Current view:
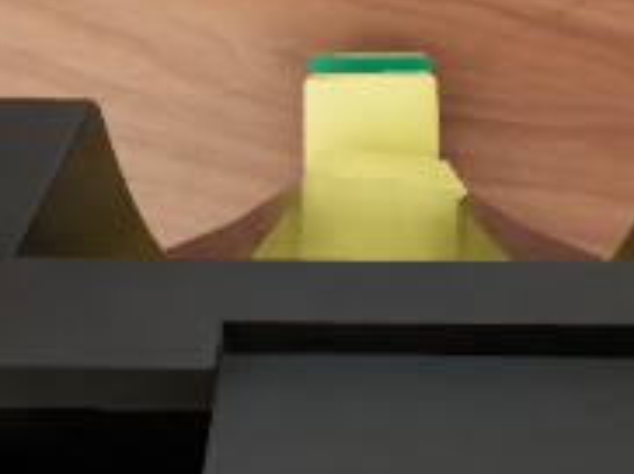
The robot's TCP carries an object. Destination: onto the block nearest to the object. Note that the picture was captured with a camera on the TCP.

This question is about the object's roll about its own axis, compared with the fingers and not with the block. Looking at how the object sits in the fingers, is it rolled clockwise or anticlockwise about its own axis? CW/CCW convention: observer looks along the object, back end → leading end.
Clockwise

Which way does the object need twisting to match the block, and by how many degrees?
Counterclockwise, 7°

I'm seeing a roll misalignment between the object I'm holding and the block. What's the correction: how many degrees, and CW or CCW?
7° CCW
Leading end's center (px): (374, 231)
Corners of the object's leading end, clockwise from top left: (313, 145), (449, 160), (438, 321), (295, 305)
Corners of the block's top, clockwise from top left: (304, 77), (437, 75), (450, 396), (303, 399)
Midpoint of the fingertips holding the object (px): (370, 206)
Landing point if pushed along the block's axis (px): (373, 229)
